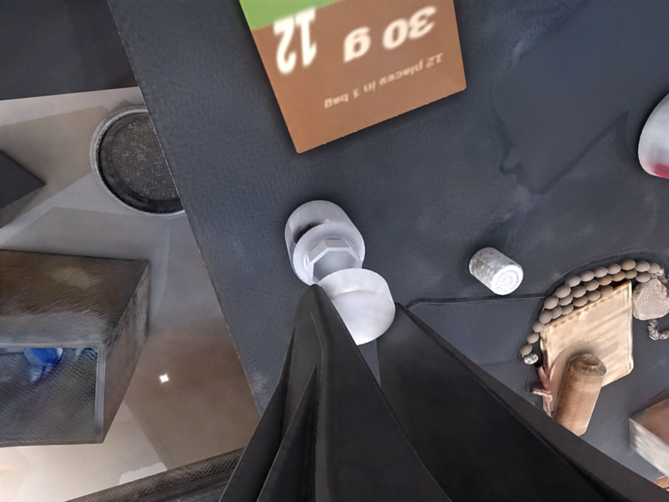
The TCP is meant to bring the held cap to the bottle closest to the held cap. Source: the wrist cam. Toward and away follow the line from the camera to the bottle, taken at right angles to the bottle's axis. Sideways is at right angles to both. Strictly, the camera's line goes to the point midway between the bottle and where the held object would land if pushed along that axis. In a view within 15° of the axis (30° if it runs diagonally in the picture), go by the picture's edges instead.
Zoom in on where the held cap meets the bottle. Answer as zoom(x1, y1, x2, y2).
zoom(270, 210, 440, 380)
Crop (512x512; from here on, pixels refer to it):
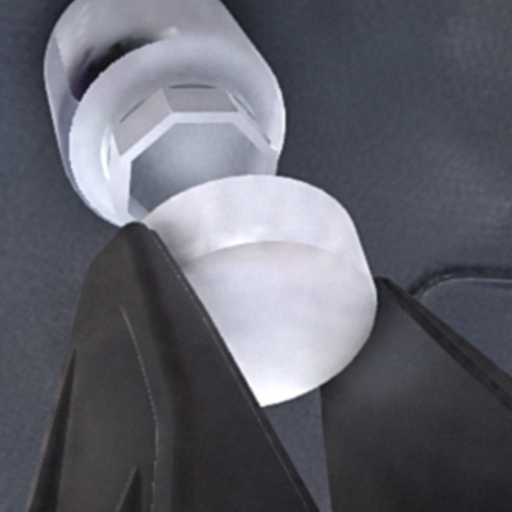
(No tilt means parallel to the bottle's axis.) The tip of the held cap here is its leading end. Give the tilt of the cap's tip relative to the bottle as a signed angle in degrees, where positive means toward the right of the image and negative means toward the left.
+9°
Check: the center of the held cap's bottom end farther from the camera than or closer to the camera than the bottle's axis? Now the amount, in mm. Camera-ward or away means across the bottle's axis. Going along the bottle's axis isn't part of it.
0.8 mm closer
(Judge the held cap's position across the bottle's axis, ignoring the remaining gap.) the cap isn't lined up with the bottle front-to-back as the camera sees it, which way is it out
forward, toward the camera
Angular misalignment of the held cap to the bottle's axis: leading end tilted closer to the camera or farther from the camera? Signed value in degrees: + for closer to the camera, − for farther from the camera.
10
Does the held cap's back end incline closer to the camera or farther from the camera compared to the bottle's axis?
farther
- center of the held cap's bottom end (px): (236, 257)
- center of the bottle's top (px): (198, 185)
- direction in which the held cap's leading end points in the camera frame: [-0.13, -0.62, 0.77]
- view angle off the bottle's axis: 32°
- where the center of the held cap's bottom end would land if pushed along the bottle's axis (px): (199, 178)
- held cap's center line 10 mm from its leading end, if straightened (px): (260, 309)
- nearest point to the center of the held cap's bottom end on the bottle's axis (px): (234, 264)
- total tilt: 14°
